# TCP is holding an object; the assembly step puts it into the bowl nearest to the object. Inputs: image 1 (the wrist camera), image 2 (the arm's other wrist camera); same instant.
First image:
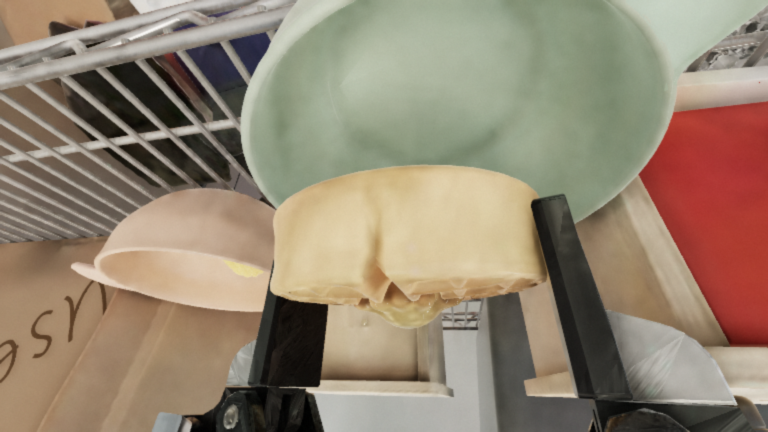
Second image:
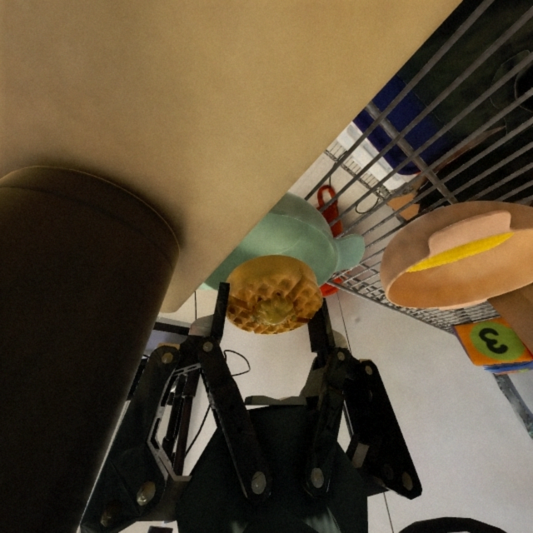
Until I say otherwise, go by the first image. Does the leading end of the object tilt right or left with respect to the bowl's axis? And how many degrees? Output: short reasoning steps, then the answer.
Leading end at (403, 218)
30 mm back along its center line: (409, 323)
If it were straight, that would be at (404, 320)
The difference has a component of 3.9 px right
At about 3.86 px/mm, that's 3.9 / 3.86 = 1.0 mm
Its back end leans asin(1.0 / 30) = 2° that way, so its leading end points left
Answer: left, 2°

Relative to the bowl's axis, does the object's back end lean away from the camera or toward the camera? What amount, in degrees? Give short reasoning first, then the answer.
If it were straight, the object would be seen about 59° from end-on
It's seen about 72° from end-on
Its back end leans 72 - 59 = 13° away from the camera, so its leading end points toward the camera
Answer: away, 13°

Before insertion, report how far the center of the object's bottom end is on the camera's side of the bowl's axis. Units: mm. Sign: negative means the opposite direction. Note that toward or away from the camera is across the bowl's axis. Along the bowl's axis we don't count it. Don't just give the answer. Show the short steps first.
The first image: leading end at (403, 218), bowl at (435, 186)
The second image: leading end at (271, 288), bowl at (262, 270)
Let g be the gap along the axis, d the offset away from the first image's camera, and s the offset to the right in the first image
s ≈ -10.4 mm
In the first image it looks 8.6 mm out along the axis: 0.8 g + 0.6 d + 0.04 s = 8.6
In the second image it looks 14.5 mm out along the axis: 0.82 g - 0.48 d - 0.33 s = 14.5
Solving: g = 12.5 mm, d = -1.7 mm
Answer: 1.7
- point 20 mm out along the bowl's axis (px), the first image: (439, 241)
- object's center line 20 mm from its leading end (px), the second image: (274, 308)
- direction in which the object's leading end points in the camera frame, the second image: [-0.09, -0.66, 0.75]
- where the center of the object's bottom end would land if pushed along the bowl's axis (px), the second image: (271, 275)
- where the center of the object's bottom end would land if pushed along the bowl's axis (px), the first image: (402, 185)

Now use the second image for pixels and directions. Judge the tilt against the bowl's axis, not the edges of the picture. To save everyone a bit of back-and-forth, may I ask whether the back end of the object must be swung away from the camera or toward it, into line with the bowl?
Away

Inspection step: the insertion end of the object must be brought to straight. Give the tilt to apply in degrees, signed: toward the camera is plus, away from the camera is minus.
12°
